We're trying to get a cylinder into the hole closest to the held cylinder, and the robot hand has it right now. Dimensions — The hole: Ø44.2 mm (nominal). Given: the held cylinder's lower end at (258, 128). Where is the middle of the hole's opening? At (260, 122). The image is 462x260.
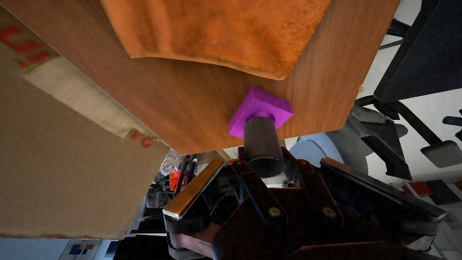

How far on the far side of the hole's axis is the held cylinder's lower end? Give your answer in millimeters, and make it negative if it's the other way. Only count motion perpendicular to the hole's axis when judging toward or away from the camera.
-5

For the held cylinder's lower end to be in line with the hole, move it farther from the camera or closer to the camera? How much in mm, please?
5 mm farther

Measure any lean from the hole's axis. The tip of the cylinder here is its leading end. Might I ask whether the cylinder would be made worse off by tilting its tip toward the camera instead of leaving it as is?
No

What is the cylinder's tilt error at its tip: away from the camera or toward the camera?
The tip is off by 5° away from the camera.
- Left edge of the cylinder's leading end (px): (243, 130)
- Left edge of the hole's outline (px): (245, 125)
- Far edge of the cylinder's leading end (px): (260, 138)
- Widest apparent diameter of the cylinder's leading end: 32 px
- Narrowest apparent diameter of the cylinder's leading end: 22 px
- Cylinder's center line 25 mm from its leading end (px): (260, 142)
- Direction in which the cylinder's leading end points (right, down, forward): [0.05, -0.71, 0.70]
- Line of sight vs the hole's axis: 48 deg
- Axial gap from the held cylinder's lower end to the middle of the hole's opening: 14 mm
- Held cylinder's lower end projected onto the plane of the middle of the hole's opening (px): (257, 120)
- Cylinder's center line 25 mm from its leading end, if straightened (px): (261, 143)
